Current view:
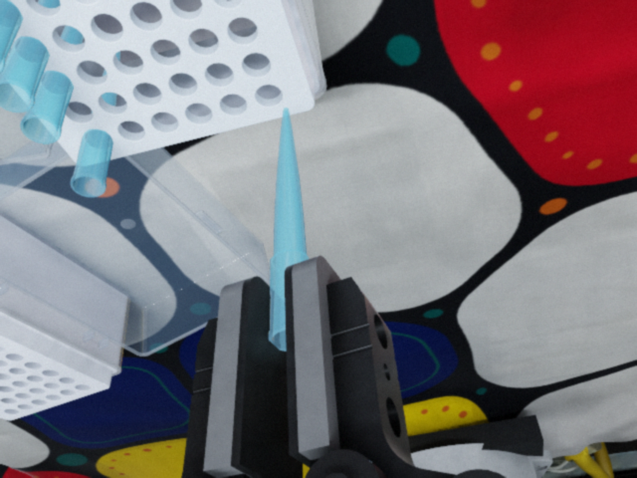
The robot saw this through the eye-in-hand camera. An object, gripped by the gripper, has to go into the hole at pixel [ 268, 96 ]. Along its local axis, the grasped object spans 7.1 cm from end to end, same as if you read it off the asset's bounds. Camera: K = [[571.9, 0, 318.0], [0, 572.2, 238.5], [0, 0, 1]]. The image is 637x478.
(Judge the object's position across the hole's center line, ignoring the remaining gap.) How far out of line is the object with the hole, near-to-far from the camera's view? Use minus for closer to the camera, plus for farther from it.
-2 mm

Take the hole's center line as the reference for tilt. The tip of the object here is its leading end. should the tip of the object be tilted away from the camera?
no

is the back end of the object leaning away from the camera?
no

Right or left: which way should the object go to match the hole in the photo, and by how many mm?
Left, 5 mm
